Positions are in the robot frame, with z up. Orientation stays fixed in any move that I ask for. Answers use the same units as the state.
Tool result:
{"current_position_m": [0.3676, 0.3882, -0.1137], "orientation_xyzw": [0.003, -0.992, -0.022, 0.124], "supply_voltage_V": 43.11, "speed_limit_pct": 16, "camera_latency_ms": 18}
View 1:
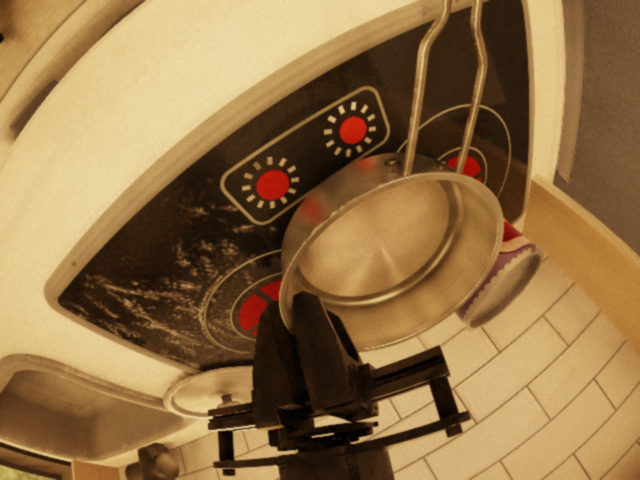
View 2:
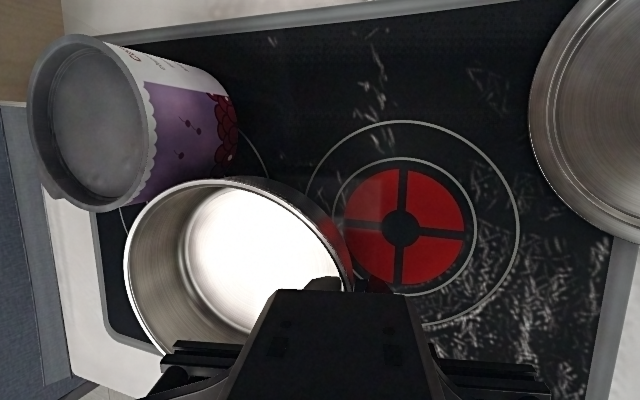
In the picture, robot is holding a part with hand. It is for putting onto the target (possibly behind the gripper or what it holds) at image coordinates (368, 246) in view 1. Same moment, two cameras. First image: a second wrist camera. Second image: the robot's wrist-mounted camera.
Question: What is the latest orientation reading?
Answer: [0.003, -0.992, -0.022, 0.124]
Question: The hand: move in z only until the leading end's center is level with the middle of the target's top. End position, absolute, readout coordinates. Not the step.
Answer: [0.3676, 0.3882, -0.1262]
